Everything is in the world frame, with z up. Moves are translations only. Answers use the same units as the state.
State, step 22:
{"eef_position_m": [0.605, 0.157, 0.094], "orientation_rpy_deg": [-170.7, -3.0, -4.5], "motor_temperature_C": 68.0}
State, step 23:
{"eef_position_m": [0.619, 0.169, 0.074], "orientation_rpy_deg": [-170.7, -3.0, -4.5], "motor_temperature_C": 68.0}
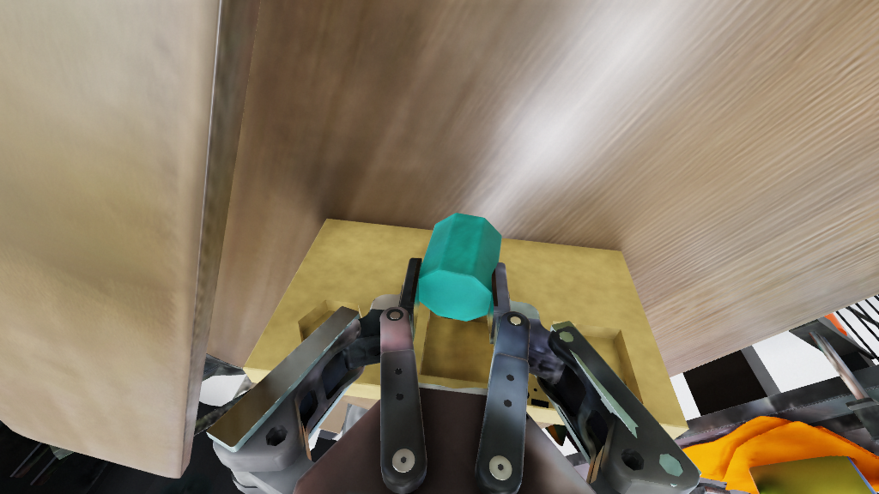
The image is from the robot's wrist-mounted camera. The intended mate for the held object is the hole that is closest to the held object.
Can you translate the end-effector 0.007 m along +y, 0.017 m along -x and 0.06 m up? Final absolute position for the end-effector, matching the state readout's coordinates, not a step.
[0.602, 0.176, 0.134]
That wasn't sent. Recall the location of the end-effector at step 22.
[0.605, 0.157, 0.094]
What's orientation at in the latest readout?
[-170.7, -3.0, -4.5]
